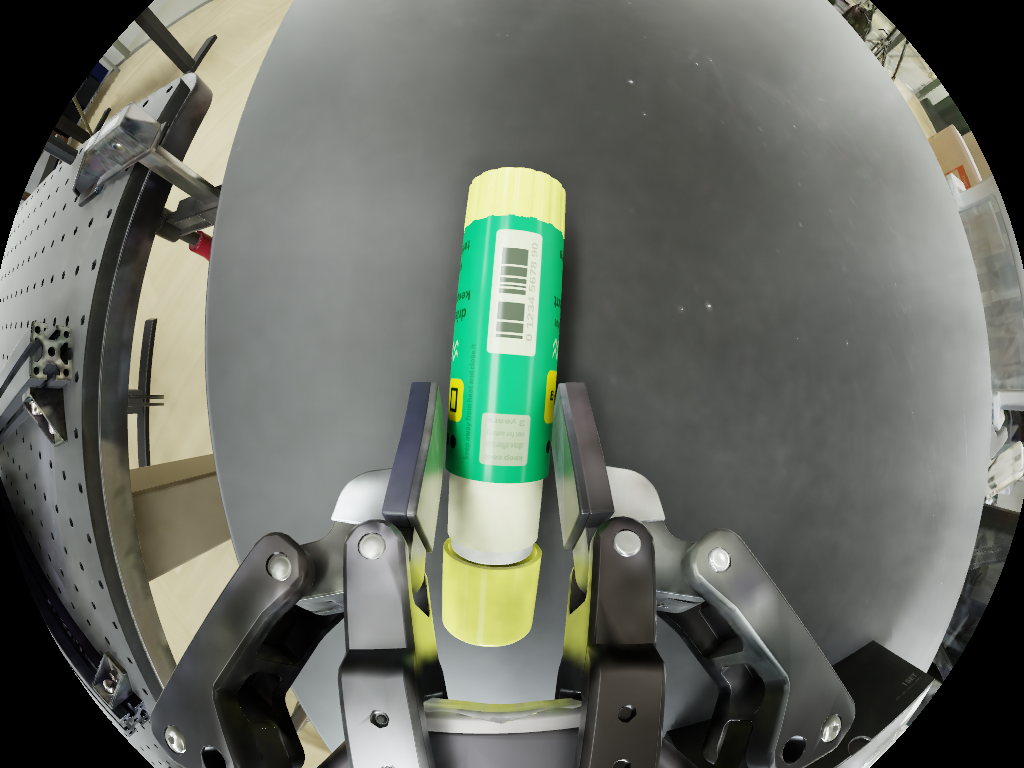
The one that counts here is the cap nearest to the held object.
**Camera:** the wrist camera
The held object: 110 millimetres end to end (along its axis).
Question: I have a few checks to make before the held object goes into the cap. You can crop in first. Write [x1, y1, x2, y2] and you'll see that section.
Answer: [300, 260, 730, 690]
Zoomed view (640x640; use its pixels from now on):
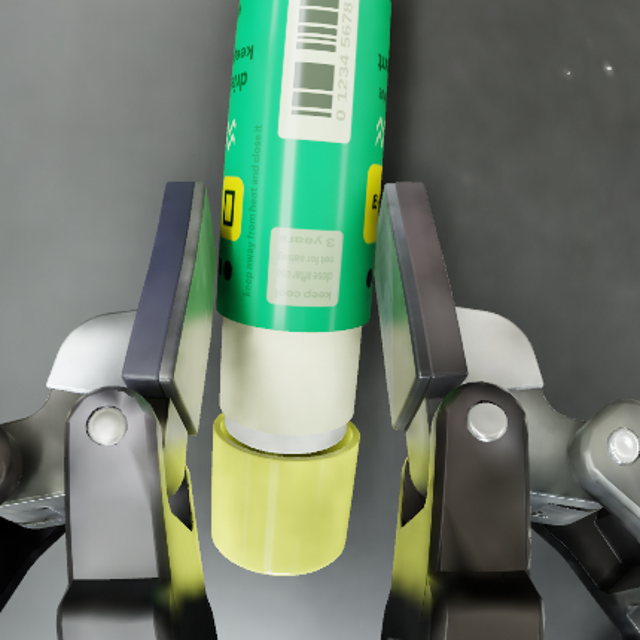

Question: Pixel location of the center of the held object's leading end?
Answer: (285, 427)

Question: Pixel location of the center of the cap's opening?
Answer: (286, 428)

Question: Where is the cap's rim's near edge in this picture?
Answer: (284, 457)

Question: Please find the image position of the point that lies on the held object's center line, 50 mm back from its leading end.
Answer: (302, 182)

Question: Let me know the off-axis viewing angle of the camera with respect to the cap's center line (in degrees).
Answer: 66 deg

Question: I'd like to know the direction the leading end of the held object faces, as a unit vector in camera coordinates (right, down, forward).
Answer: [-0.07, 1.00, 0.00]

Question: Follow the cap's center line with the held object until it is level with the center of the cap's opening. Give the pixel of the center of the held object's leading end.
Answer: (285, 432)

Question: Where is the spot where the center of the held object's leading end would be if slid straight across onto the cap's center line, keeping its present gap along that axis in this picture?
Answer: (287, 422)

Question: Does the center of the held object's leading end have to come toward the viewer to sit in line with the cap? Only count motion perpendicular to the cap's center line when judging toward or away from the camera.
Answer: No

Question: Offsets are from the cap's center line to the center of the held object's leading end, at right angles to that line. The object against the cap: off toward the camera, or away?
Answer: toward the camera

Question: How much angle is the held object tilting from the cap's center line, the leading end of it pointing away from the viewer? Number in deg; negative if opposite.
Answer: +2

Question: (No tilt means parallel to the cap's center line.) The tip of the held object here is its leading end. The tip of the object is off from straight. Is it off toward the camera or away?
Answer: away
